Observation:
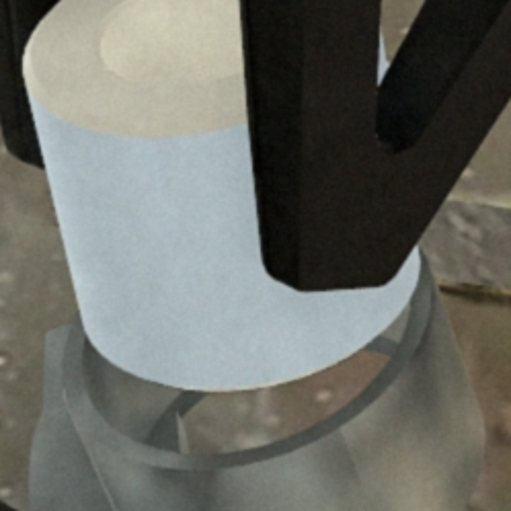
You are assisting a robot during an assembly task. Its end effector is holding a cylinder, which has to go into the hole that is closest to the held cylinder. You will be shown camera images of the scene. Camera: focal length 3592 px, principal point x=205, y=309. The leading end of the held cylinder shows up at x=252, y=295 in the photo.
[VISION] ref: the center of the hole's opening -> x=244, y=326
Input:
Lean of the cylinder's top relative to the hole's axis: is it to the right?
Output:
Yes
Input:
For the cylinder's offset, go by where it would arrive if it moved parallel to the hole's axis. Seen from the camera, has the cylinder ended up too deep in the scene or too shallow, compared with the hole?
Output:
Too shallow
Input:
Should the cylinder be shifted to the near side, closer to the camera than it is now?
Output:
No
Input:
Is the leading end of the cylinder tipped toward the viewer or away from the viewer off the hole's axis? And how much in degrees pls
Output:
Toward, 6°
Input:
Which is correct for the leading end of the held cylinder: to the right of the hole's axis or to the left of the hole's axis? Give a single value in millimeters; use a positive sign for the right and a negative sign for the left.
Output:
2
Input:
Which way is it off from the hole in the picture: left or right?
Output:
Right
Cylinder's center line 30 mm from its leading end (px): x=201, y=45
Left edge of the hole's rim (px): x=84, y=389
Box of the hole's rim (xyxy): [81, 205, 411, 454]
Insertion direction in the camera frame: [0.28, 0.69, 0.66]
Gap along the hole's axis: 5 mm
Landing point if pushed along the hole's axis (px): x=265, y=328
